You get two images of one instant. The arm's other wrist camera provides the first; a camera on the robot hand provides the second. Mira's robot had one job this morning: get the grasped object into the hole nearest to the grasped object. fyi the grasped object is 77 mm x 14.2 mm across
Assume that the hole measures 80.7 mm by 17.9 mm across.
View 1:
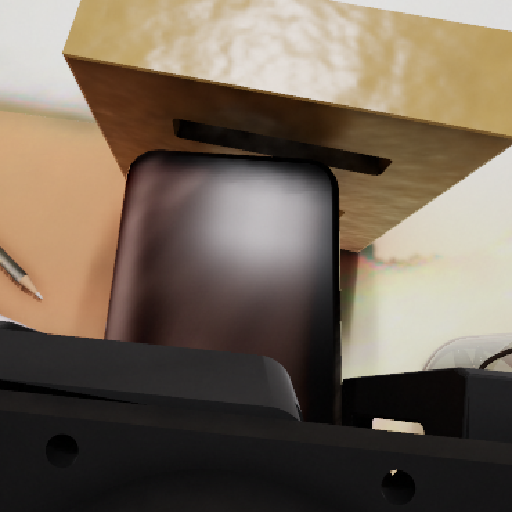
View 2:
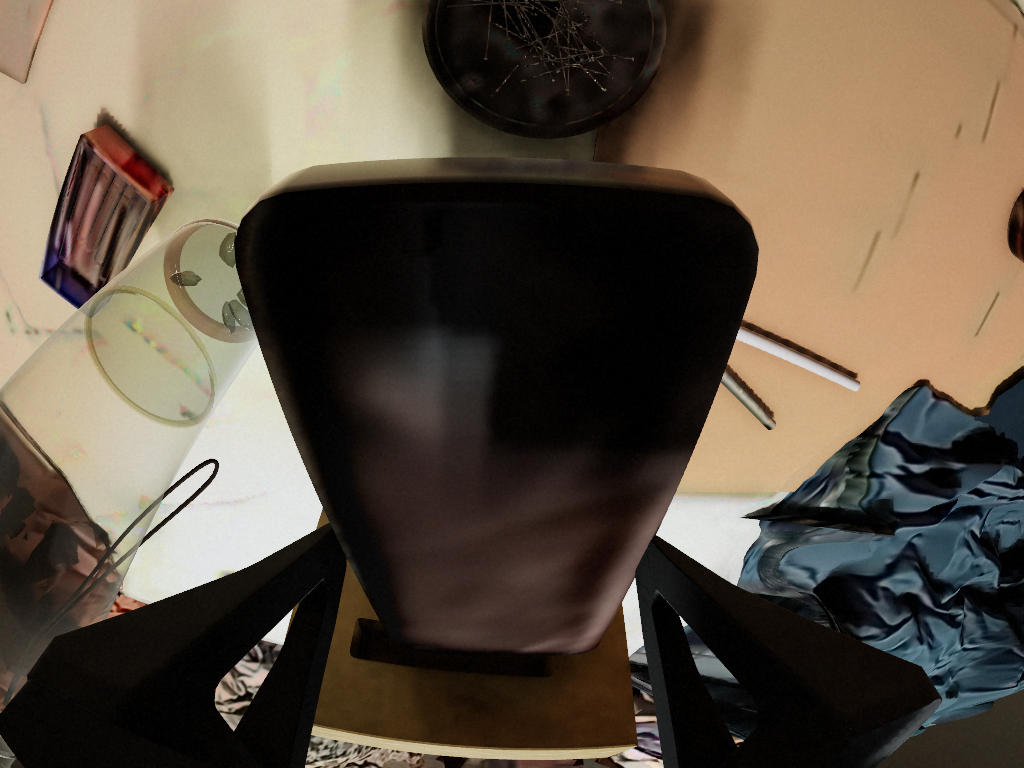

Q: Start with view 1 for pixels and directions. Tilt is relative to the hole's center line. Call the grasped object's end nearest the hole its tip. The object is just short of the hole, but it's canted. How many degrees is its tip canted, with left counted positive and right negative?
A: +8°

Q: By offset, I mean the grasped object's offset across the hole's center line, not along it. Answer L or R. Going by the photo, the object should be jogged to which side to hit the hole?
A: R

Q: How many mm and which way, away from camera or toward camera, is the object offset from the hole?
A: 3.2 mm away from the camera.

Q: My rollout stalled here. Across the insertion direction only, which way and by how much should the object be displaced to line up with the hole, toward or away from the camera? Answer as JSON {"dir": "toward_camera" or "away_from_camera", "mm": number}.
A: {"dir": "toward_camera", "mm": 3.2}

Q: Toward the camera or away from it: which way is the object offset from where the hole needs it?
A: Away
